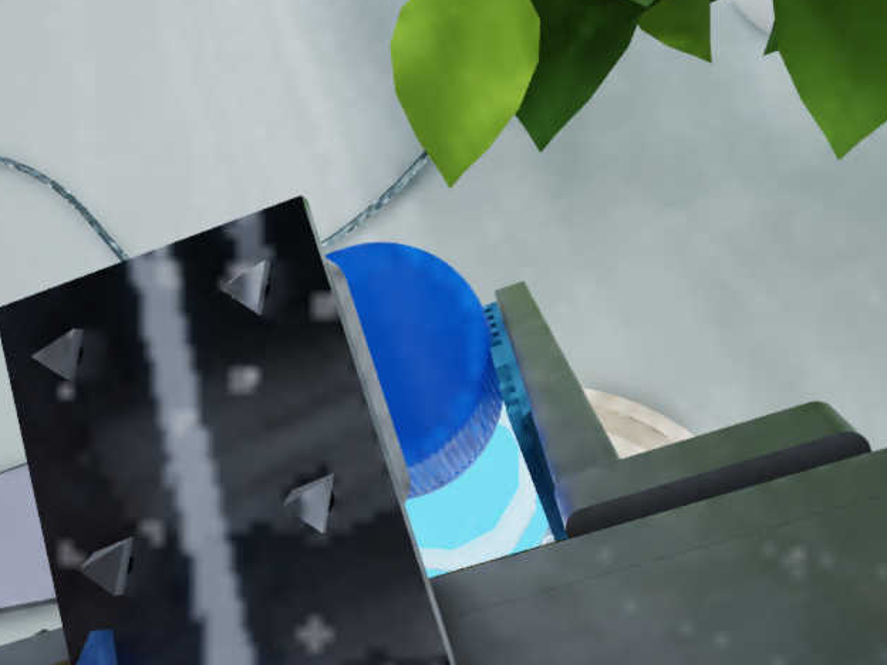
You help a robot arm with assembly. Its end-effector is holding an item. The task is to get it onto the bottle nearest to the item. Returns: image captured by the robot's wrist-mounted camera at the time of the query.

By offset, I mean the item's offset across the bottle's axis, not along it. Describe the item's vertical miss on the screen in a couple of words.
Too far up
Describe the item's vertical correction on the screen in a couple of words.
Move it down
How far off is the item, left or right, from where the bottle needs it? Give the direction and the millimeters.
2.8 mm left
